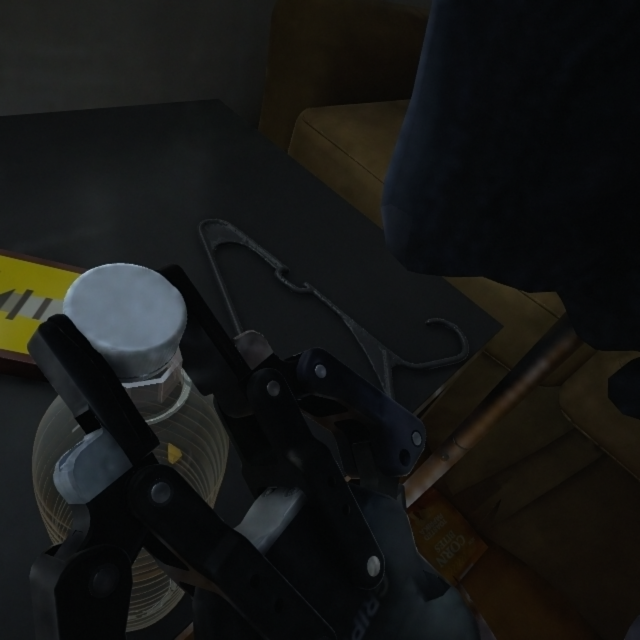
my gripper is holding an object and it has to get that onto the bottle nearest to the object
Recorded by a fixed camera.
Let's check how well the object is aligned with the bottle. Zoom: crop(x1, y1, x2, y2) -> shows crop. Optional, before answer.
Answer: crop(20, 240, 210, 430)
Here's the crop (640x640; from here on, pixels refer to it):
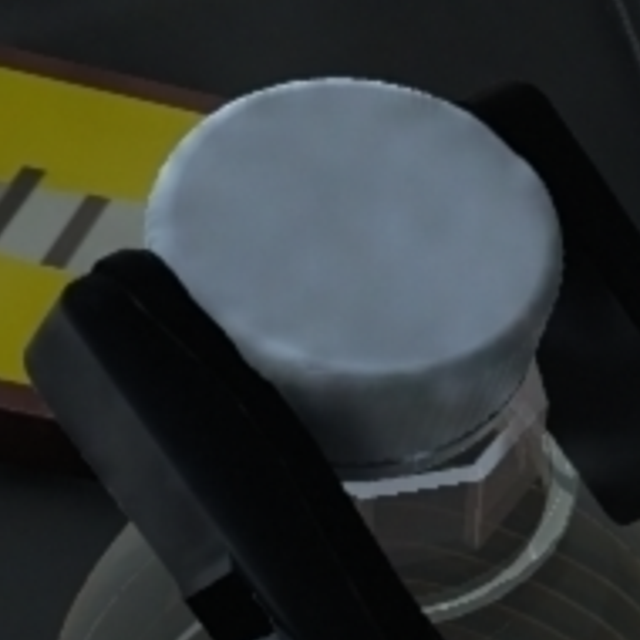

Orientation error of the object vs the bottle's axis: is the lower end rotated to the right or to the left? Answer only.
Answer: Left

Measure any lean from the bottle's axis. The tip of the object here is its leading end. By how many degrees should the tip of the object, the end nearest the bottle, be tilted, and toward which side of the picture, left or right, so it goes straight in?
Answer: 7° to the right

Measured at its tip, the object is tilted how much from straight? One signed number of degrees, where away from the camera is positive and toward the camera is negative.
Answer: +8°

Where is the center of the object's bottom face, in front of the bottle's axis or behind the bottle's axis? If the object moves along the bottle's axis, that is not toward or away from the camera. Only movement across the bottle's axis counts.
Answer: Behind

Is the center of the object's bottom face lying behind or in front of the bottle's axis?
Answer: Behind

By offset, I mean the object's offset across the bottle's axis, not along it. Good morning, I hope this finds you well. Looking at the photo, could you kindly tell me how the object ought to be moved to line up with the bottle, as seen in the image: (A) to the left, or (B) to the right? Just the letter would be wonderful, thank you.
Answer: B

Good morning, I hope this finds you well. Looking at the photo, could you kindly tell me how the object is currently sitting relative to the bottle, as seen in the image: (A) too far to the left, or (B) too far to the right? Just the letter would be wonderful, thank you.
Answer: A

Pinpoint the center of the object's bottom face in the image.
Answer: (347, 321)

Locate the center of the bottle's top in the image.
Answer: (401, 380)

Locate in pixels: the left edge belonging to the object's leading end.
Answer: (140, 311)

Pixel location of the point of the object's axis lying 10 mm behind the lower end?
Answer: (362, 251)

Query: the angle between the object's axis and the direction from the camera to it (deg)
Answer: 32 degrees

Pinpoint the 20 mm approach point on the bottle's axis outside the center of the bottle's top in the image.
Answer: (404, 210)

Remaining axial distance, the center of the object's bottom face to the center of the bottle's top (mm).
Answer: 4.5 mm

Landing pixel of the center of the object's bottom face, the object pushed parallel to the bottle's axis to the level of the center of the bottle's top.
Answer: (347, 357)
